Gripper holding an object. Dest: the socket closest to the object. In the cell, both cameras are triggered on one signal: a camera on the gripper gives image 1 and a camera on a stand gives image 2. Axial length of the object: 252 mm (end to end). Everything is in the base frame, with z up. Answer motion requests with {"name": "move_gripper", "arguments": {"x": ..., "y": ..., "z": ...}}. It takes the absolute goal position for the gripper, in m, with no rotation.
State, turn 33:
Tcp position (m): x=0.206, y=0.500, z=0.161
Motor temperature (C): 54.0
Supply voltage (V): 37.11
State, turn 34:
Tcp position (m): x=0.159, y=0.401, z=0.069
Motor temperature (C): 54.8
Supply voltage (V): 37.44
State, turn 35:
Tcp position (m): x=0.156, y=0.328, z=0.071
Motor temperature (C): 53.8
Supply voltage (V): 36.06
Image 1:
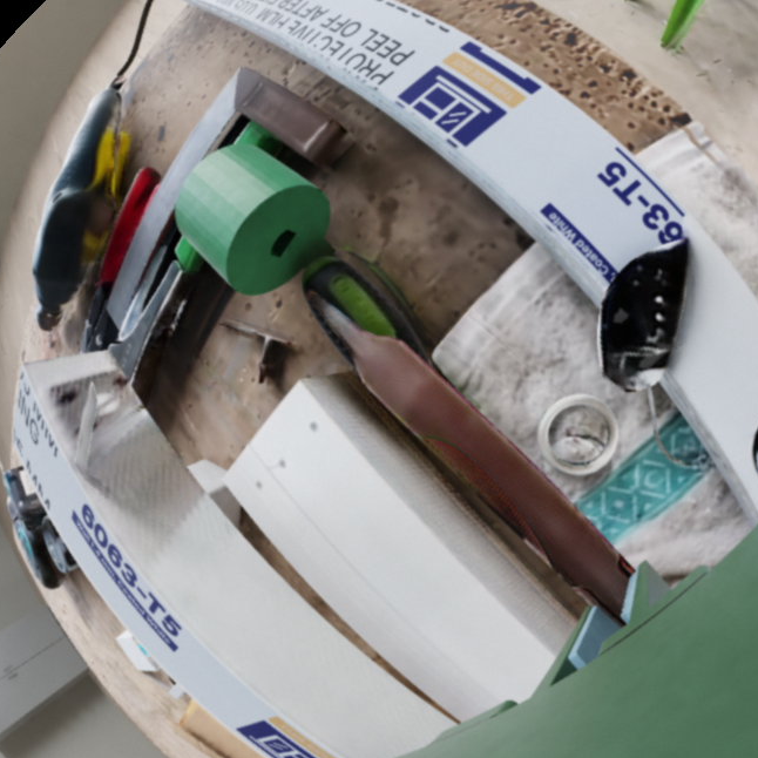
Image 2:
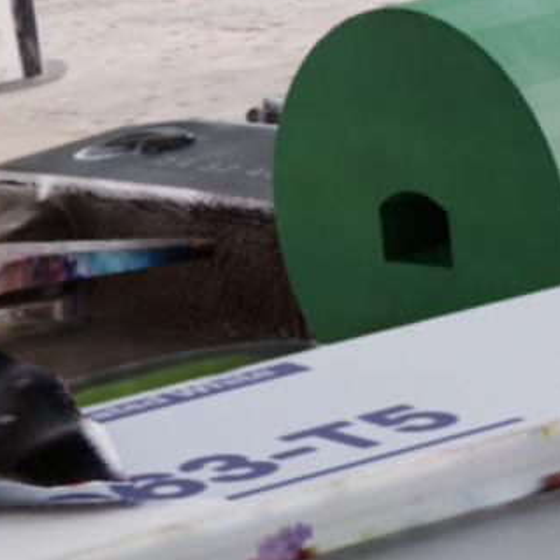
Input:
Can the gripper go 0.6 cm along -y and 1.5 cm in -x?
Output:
{"name": "move_gripper", "arguments": {"x": 0.141, "y": 0.322, "z": 0.071}}
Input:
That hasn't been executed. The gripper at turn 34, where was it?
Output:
x=0.159, y=0.401, z=0.069
